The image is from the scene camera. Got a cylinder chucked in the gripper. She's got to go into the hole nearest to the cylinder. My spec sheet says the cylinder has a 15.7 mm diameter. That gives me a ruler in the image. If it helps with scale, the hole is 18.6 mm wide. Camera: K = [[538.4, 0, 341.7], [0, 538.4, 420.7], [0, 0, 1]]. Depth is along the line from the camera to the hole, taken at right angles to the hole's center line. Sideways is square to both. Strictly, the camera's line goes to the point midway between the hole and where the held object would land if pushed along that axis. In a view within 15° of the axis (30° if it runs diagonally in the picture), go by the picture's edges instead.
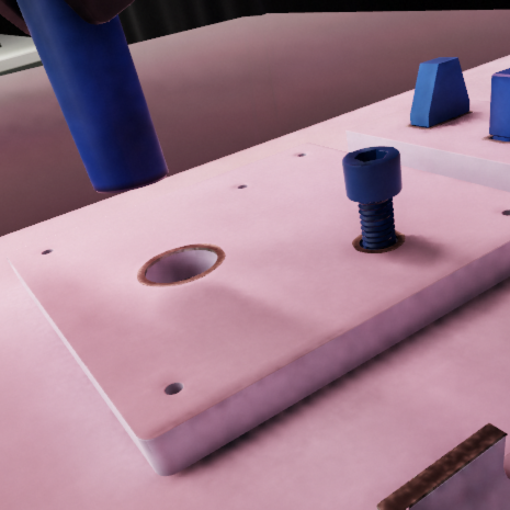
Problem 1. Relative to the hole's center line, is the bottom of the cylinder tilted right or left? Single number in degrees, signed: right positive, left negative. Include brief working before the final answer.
Bottom at [132, 182]
20 mm back along its center line: [91, 70]
If it were straight, that would be at [89, 71]
The difference has a component of 2.1 px right
At about 5.52 px/mm, that's 2.1 / 5.52 = 0.4 mm
Its top leans asin(0.4 / 20) = 1° that way, so its bottom points left
Final answer: -1
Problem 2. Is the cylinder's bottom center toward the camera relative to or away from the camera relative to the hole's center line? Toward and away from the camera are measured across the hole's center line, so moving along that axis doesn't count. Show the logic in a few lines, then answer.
Bottom at [132, 182], hole at [181, 264]
Gap along the axis ≈ 22.8 mm
Pushed straight in, it lands at [170, 280]
Its miss has a component of 12.6 px toward the camera
Scale that way ≈ 1.69 px/mm
Offset = 12.6 / 1.69 = 7.5 mm
Final answer: toward
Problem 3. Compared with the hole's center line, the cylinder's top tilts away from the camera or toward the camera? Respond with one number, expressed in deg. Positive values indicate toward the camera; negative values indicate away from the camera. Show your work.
If it were straight, the cylinder would be seen about 76° from end-on
It's seen about 80° from end-on
Its top leans 80 - 76 = 4° away from the camera, so its bottom points toward the camera
Final answer: -4
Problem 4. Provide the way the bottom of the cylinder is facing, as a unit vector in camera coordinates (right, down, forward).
[0.15, 0.78, 0.61]
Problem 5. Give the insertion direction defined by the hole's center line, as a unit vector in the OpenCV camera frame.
[0.14, 0.73, 0.66]
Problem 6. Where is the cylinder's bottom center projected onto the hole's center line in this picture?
[146, 169]
